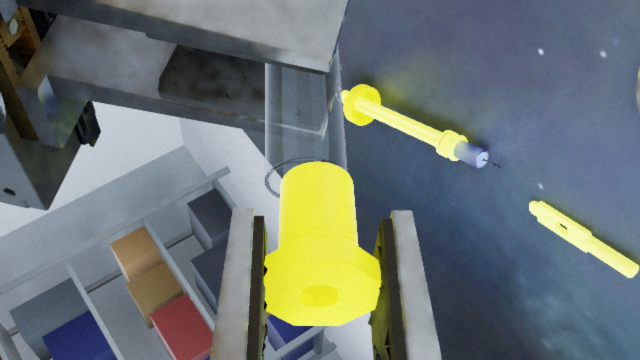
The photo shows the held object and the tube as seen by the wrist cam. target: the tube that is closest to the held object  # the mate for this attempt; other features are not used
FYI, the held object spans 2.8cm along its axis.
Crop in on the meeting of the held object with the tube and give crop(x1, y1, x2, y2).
crop(230, 70, 510, 350)
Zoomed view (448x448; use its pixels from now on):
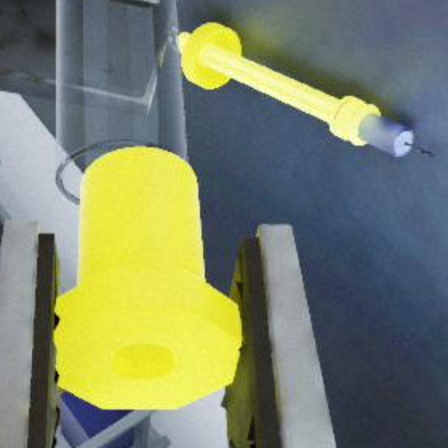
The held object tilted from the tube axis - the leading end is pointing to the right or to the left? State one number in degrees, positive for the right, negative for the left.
1
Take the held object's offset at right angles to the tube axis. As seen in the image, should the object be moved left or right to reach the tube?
Left
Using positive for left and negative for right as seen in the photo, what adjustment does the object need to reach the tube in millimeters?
+2.3 mm
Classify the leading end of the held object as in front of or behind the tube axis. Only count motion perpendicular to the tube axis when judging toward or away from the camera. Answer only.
In front
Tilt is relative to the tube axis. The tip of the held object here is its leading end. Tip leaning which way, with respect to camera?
Away from the camera.
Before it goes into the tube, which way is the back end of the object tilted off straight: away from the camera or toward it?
The back end is tilted 10° toward the camera.
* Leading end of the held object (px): [138, 184]
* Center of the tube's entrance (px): [122, 180]
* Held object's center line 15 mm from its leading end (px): [141, 272]
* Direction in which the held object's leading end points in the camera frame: [-0.02, -0.75, 0.66]
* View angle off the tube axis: 58°
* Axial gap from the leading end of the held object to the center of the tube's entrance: 2.7 mm
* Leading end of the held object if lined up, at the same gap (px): [122, 196]
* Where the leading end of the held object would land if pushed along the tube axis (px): [138, 168]
